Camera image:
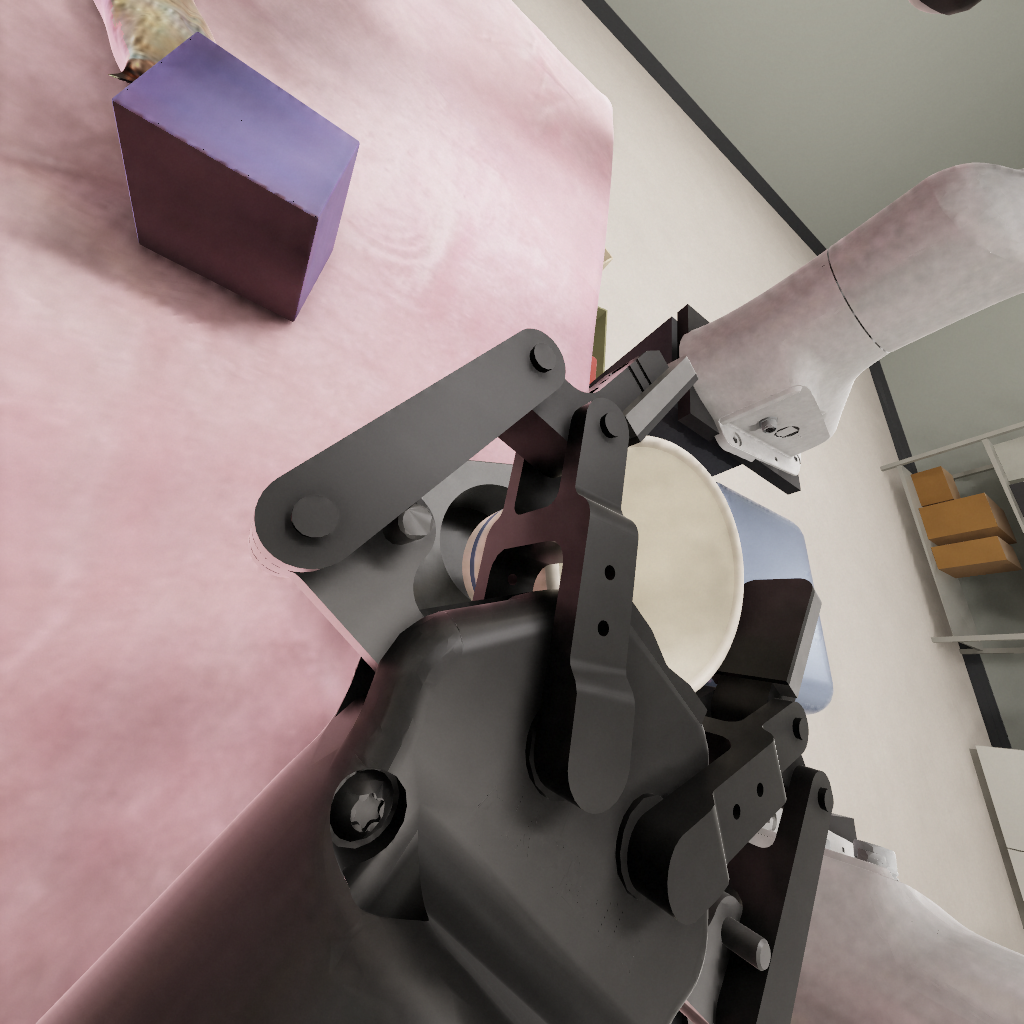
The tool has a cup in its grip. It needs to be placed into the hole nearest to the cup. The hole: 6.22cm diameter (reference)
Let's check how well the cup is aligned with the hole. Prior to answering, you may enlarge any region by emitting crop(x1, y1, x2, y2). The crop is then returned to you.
crop(350, 360, 740, 750)
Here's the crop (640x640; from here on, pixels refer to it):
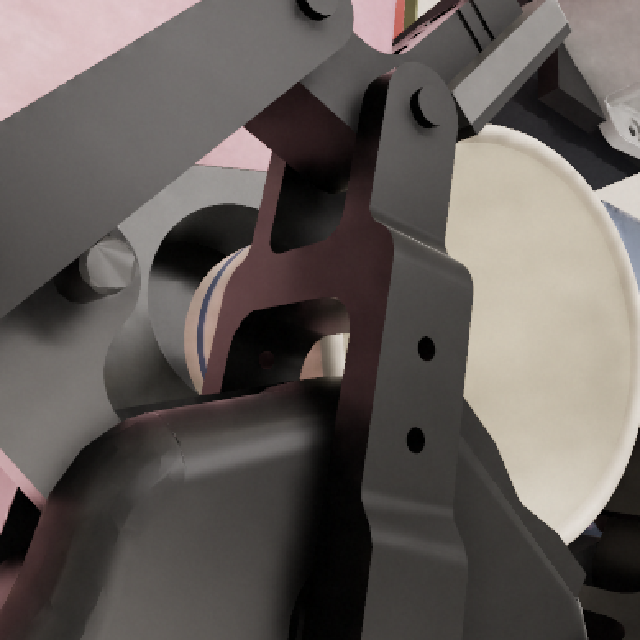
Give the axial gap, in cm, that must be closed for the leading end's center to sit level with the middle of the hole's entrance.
1.0 cm
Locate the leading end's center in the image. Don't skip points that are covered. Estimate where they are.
[271, 338]
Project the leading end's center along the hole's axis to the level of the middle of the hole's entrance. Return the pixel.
[252, 345]
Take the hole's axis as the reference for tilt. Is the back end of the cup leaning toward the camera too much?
Yes
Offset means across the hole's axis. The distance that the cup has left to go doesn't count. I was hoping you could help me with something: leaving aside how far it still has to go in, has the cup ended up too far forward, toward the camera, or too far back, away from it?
forward
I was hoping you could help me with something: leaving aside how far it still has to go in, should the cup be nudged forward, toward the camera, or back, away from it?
back
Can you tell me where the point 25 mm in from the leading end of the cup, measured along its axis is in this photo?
[320, 338]
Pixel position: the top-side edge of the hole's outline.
[206, 206]
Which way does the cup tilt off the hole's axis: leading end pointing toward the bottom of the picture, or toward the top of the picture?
up
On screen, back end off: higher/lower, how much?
Lower, 9°
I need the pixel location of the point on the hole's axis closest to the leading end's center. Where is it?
[265, 294]
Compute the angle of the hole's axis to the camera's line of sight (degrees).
33°
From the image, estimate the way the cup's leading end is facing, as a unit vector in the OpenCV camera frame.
[-0.47, 0.12, 0.87]
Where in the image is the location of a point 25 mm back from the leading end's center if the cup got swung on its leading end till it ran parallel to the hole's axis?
[324, 318]
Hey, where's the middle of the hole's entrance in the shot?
[247, 303]
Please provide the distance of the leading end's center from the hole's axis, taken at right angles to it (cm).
1.2 cm
